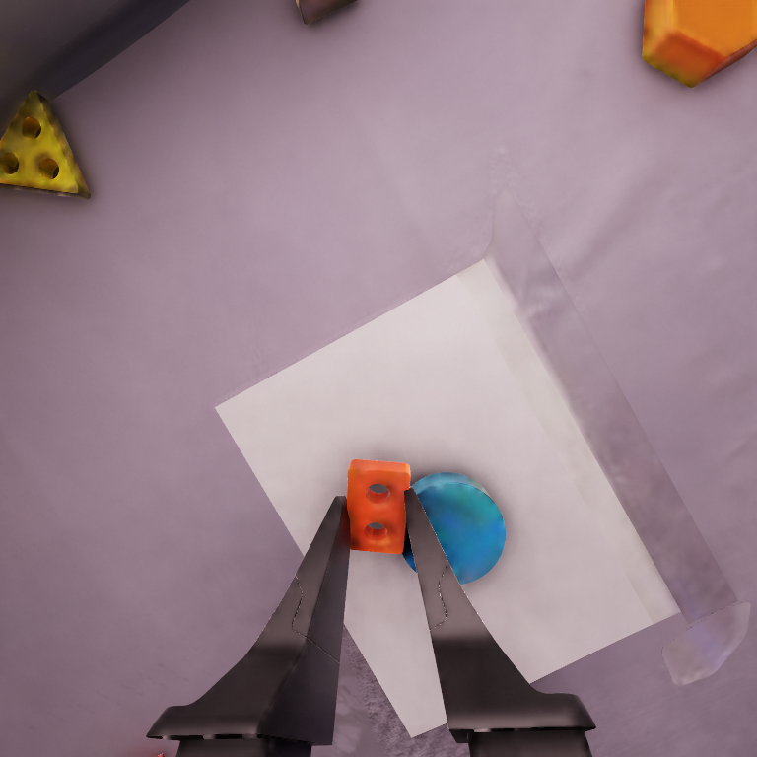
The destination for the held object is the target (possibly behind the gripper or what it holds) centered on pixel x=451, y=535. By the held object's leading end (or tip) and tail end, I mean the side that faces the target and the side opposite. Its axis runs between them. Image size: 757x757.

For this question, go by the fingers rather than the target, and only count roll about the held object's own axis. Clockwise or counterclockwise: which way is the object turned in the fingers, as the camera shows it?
clockwise
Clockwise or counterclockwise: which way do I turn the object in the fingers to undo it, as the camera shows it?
counterclockwise
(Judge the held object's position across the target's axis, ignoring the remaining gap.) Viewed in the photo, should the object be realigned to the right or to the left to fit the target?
Right
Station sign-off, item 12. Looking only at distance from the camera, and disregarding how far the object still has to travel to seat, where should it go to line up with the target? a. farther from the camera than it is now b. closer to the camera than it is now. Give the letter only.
a
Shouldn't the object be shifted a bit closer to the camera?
No
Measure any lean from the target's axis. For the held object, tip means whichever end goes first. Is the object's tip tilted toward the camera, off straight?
Yes.
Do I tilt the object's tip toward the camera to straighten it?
No.
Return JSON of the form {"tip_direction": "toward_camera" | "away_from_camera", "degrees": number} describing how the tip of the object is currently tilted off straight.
{"tip_direction": "toward_camera", "degrees": 14}
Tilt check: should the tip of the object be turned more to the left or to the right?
left
